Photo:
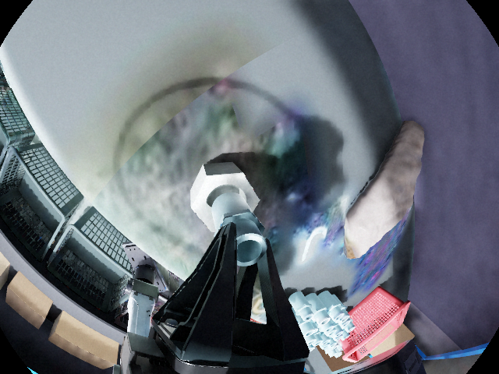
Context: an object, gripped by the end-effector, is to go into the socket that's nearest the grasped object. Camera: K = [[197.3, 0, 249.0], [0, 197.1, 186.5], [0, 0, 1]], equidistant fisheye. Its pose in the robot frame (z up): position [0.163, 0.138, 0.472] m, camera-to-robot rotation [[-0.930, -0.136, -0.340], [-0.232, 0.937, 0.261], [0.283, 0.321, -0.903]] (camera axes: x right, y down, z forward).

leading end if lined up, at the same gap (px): (226, 204)
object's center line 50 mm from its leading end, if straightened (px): (244, 241)
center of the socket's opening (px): (226, 204)
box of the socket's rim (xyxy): [205, 184, 246, 222]
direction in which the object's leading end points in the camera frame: [-0.27, -0.33, 0.90]
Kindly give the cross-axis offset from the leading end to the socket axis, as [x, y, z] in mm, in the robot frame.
[3.1, -3.6, 0.0]
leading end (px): (229, 208)
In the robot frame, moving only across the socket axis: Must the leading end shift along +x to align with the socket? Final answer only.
yes
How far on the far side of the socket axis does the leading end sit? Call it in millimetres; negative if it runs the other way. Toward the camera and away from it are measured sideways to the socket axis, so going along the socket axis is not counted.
+4.7
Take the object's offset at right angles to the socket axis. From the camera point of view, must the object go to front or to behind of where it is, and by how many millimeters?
To front, 4.7 mm
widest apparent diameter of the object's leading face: 36 px
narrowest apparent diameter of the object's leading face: 32 px
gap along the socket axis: 1.1 mm
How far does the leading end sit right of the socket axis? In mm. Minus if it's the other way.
+0.6
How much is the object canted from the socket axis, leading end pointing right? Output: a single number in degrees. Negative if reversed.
+0.8
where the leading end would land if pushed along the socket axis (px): (229, 208)
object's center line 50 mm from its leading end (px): (243, 241)
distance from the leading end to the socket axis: 4.8 mm
